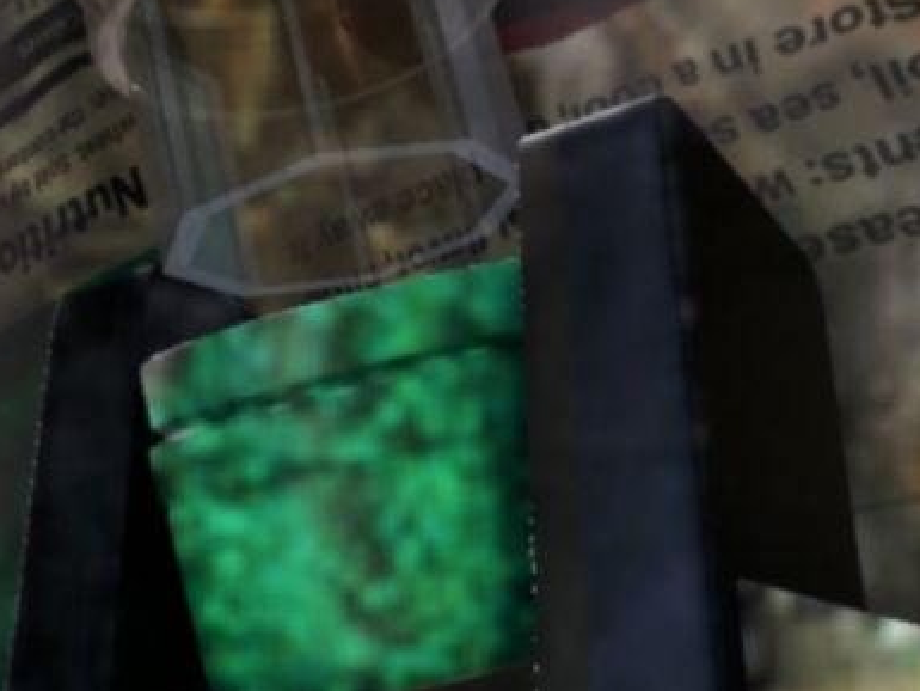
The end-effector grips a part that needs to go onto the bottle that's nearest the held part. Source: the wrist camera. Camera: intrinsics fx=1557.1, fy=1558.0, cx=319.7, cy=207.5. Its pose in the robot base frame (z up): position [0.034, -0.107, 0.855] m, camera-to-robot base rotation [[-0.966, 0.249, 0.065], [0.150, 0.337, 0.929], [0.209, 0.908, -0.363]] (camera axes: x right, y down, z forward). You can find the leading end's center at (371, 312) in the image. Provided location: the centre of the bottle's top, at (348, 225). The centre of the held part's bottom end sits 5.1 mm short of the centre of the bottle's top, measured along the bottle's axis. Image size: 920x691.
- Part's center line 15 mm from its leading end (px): (442, 595)
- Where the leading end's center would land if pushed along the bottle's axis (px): (351, 224)
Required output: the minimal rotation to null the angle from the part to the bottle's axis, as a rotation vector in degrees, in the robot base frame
[12, 0, 0]
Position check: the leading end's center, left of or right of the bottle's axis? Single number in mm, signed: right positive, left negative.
0.1
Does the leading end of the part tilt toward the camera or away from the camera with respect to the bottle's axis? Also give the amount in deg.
Toward, 12°
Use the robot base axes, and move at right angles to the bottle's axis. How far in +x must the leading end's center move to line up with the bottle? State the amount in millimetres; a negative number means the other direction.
0.1
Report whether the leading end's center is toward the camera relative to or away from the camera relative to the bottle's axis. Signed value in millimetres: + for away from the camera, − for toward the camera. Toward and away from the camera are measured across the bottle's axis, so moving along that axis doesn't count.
-0.1
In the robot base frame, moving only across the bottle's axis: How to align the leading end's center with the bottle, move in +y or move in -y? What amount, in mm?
+y, 0.1 mm
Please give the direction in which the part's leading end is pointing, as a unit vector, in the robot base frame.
[0.00, -0.22, -0.98]
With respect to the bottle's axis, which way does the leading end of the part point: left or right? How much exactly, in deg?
Left, 1°
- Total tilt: 12°
